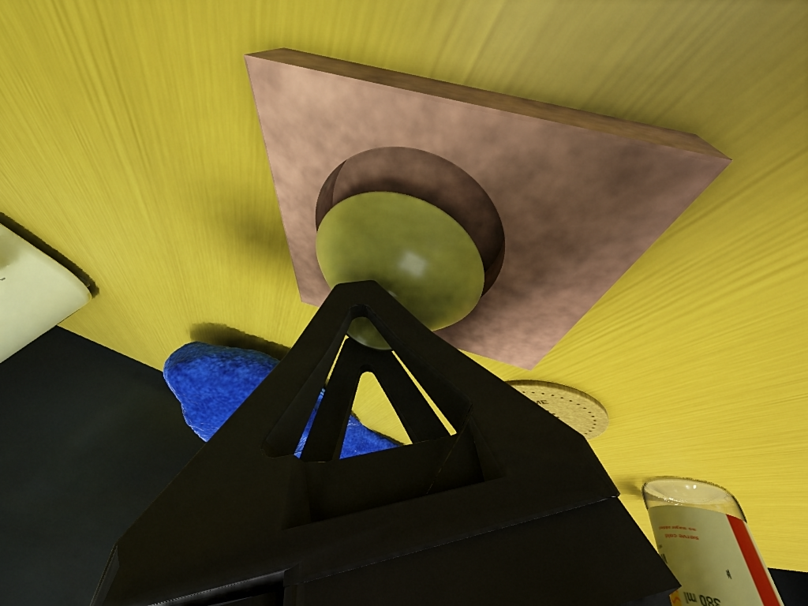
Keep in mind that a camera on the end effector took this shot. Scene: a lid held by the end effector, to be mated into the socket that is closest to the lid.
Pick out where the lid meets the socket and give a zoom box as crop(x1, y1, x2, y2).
crop(280, 100, 600, 420)
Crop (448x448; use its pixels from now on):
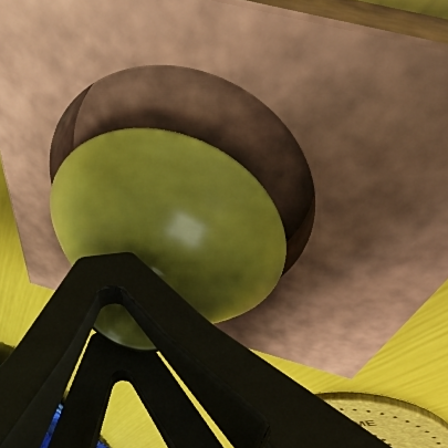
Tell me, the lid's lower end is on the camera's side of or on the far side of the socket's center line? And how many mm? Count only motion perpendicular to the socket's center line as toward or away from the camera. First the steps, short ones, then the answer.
Leading end at [163, 242], socket at [173, 211]
Gap along the axis ≈ 1.1 mm
Pushed straight in, it lands at [164, 240]
Its miss has a component of 30.7 px away from the camera
Scale that way ≈ 2.45 px/mm
Offset = 30.7 / 2.45 = 12.5 mm
Answer: Far side, 12.5 mm
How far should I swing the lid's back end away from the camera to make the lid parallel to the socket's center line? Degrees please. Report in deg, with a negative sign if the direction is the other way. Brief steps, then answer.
Leading end at [163, 242]
30 mm back along its center line: [131, 314]
If it were straight, that would be at [131, 313]
The difference has a component of 1.0 px away from the camera
At about 2.14 px/mm, that's 1.0 / 2.14 = 0.5 mm
Its back end leans asin(0.5 / 30) = 1° that way, so its leading end points towards the camera
Answer: -1
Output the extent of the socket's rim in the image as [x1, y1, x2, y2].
[50, 65, 314, 301]
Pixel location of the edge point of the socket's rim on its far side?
[139, 287]
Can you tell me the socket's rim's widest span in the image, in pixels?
277 px
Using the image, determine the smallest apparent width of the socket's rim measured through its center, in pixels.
224 px
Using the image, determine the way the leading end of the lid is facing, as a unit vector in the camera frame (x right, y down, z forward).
[0.27, -0.71, 0.65]
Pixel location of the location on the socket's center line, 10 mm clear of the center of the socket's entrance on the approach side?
[164, 231]
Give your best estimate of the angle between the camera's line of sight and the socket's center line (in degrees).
39°
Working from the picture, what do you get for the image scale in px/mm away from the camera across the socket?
2.7
